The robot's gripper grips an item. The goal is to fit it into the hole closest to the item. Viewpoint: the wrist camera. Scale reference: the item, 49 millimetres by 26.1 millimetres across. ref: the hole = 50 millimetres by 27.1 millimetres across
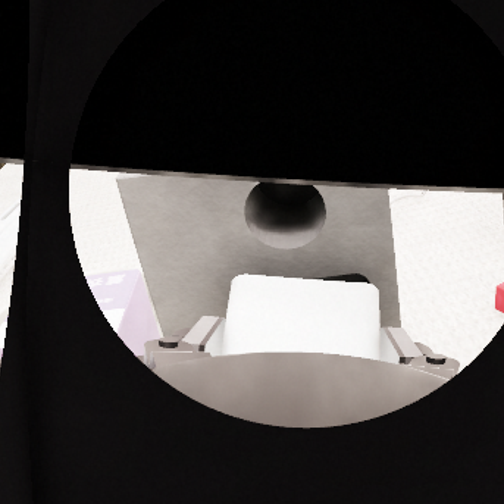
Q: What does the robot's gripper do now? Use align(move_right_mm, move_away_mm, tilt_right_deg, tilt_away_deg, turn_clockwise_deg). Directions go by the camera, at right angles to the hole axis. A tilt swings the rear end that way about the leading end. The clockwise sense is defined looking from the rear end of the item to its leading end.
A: align(0.0, 9.6, 1, -24, -13)
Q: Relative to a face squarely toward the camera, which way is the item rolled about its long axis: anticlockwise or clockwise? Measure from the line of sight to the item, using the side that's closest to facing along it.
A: Clockwise
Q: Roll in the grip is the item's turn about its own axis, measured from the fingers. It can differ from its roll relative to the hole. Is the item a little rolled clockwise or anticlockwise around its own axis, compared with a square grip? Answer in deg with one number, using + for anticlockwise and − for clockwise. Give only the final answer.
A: -1
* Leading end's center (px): [303, 299]
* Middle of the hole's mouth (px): [303, 311]
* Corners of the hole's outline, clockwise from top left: [227, 287], [368, 271], [375, 332], [242, 346]
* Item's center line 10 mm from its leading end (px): [302, 324]
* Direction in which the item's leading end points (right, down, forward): [0.10, -0.66, 0.75]
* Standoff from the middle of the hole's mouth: 6 mm
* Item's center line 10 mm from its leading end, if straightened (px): [303, 316]
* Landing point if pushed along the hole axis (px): [304, 289]
